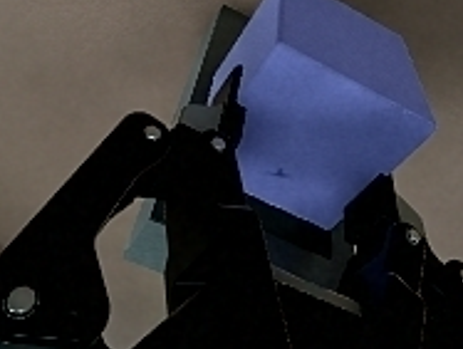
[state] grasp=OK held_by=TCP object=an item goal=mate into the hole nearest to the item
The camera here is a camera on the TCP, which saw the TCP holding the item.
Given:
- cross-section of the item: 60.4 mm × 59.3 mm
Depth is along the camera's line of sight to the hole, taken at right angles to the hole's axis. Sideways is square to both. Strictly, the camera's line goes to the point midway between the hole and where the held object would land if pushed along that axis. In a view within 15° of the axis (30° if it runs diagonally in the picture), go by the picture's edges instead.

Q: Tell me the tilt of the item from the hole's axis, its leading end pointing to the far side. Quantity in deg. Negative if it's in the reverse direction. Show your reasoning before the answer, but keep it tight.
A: If it were straight, the item would be seen about 48° from end-on
It's seen about 52° from end-on
Its tail end leans 52 - 48 = 4° to the far side, so its leading end points to the near side
So: -4

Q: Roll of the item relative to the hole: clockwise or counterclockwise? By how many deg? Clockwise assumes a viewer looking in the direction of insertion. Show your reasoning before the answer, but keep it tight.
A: Across its leading end, its midline runs from (202, 116) to (325, 175)
Matched to the hole, that would run from (202, 116) to (325, 175)
So it's rolled about 0°
So: 0°

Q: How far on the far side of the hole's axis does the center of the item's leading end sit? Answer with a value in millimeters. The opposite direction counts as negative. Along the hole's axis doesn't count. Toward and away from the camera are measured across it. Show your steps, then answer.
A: Leading end at (265, 146), hole at (270, 168)
Gap along the axis ≈ 7.2 mm
Pushed straight in, it lands at (257, 156)
Its miss has a component of 1.0 px to the far side
Scale that way ≈ 1.62 px/mm
Offset = 1.0 / 1.62 = 0.6 mm
So: +0.6

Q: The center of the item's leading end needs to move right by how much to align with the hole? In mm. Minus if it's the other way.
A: +7.6
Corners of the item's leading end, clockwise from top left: (213, 75), (321, 129), (329, 233), (188, 169)
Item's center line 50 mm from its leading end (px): (333, 63)
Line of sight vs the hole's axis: 46°
